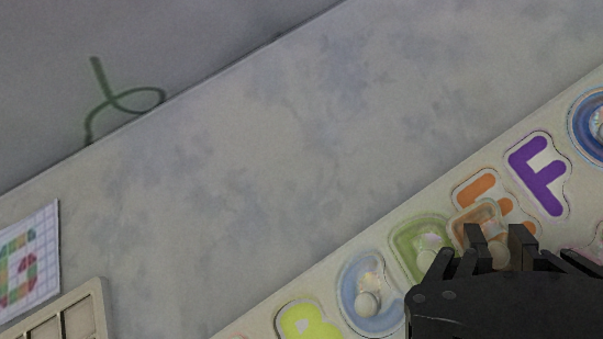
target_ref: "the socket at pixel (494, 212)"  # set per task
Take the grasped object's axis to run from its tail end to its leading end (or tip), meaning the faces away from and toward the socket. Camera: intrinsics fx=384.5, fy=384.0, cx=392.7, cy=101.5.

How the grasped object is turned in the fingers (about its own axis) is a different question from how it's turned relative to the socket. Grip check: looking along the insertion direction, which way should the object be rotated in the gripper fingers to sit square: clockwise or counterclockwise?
Clockwise
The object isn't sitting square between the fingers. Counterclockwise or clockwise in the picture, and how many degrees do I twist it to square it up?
Clockwise, 31°
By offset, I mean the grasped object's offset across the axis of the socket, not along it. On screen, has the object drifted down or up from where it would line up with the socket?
Down
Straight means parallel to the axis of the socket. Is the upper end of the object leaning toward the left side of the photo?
No
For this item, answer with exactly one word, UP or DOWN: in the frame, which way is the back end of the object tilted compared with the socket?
UP
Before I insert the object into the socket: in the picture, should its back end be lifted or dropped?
Dropped
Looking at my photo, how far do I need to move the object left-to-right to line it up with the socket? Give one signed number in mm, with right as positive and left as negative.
+2.2 mm
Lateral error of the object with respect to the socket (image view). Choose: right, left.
Left
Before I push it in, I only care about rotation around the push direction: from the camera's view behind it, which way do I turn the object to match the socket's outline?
Counterclockwise
